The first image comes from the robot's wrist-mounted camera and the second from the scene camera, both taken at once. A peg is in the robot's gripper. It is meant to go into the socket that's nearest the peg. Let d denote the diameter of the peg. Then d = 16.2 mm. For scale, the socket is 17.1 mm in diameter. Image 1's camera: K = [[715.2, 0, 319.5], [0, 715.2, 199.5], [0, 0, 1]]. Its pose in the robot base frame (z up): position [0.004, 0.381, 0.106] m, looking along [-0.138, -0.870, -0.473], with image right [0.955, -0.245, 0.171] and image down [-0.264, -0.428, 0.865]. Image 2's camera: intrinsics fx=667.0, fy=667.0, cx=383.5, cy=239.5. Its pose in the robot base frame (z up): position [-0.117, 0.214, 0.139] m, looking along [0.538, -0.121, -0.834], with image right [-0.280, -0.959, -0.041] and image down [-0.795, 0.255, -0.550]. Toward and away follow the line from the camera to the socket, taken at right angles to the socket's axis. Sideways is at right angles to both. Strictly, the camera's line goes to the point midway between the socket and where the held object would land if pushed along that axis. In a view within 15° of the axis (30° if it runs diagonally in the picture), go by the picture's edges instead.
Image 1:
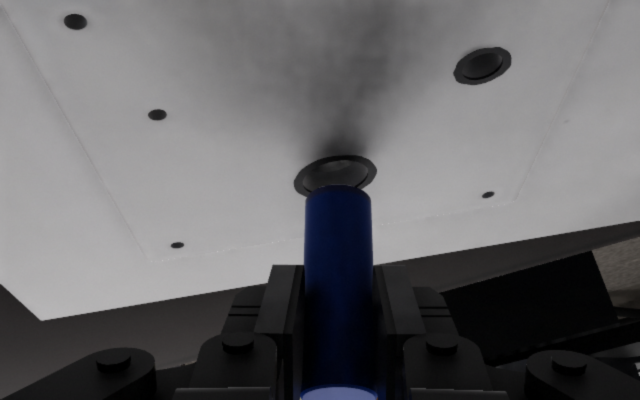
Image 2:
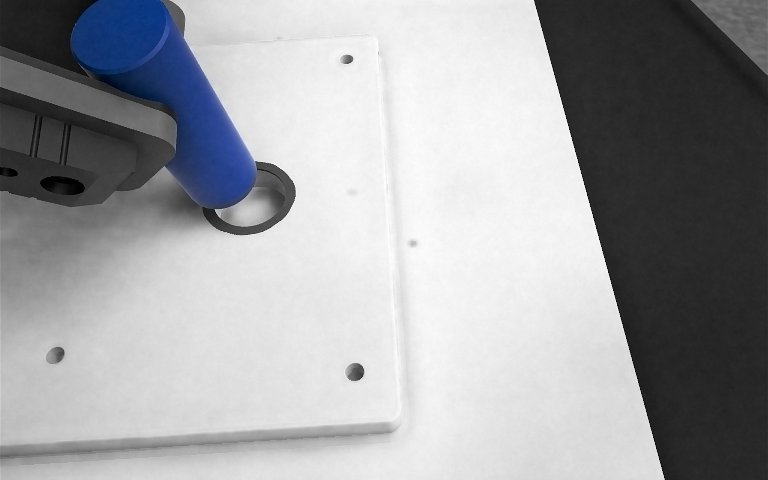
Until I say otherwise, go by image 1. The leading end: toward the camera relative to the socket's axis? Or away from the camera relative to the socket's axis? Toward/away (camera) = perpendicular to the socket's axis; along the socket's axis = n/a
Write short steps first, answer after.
Image 1: leading end at (338, 201), socket at (335, 178)
Image 2: leading end at (222, 177), socket at (249, 196)
Let g be the gap along the axis, d the offset away from image 1's camera, and s the offset to the right in image 1
s ≈ -0.6 mm
In image 1 it looks 5.6 mm out along the axis: 0.87 g + 0.49 d = 5.6
In image 2 it looks -4.3 mm across the axis (right is positive): 0.98 d + 0.21 s = -4.3
Solving: g = 8.8 mm, d = -4.3 mm
So: Toward
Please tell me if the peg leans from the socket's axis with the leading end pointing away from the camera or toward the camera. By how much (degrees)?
Away, 5°
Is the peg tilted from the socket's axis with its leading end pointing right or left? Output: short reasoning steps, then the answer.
Leading end at (338, 201)
30 mm back along its center line: (338, 314)
If it were straight, that would be at (362, 316)
The difference has a component of 22.9 px left
At about 4.46 px/mm, that's 22.9 / 4.46 = 5.1 mm
Its tail end leans asin(5.1 / 30) = 10° that way, so its leading end points right
So: Right
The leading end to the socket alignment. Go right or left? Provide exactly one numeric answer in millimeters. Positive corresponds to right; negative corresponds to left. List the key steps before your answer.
Leading end at (338, 201), socket at (335, 178)
Gap along the axis ≈ 8.9 mm
Pushed straight in, it lands at (331, 170)
Its miss has a component of 2.2 px left
Scale that way ≈ 3.94 px/mm
Offset = 2.2 / 3.94 = 0.6 mm
So: +0.6
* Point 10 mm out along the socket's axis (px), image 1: (342, 212)
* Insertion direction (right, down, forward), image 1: [-0.17, -0.86, 0.47]
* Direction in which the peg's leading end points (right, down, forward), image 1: [0.01, -0.84, 0.54]
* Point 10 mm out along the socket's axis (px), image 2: (239, 169)
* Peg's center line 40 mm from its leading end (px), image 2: (143, 65)
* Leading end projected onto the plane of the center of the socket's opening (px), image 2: (231, 201)
